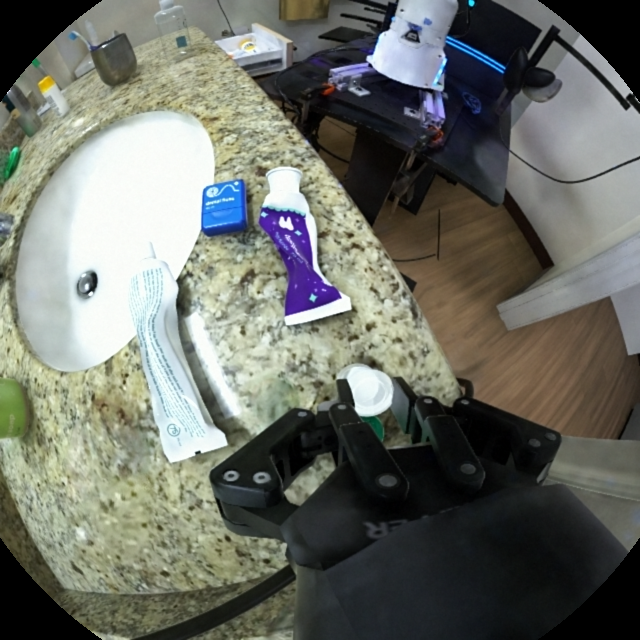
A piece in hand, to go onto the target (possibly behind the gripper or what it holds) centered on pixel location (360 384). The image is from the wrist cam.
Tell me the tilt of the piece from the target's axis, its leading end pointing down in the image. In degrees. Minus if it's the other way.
-33.8

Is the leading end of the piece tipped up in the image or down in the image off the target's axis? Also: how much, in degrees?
Up, 33.8 degrees

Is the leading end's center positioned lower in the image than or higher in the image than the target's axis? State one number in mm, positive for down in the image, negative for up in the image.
3.7

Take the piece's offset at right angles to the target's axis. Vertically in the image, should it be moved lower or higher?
Higher

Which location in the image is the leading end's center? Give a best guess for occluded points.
(368, 390)

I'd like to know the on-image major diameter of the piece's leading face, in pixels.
49 px

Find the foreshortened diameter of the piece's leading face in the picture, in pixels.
39 px

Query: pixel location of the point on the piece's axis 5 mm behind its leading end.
(369, 395)

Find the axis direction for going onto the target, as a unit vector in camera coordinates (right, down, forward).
[-0.08, 0.23, 0.97]

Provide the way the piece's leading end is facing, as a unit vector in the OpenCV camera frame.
[0.00, -0.35, 0.94]

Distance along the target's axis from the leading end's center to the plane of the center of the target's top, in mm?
Can't tell exactly from nearly end-on: probably 0 to 19 mm. A look from the side would settle it.

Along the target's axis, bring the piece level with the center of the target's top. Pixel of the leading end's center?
(362, 390)

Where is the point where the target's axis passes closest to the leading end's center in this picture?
(365, 385)
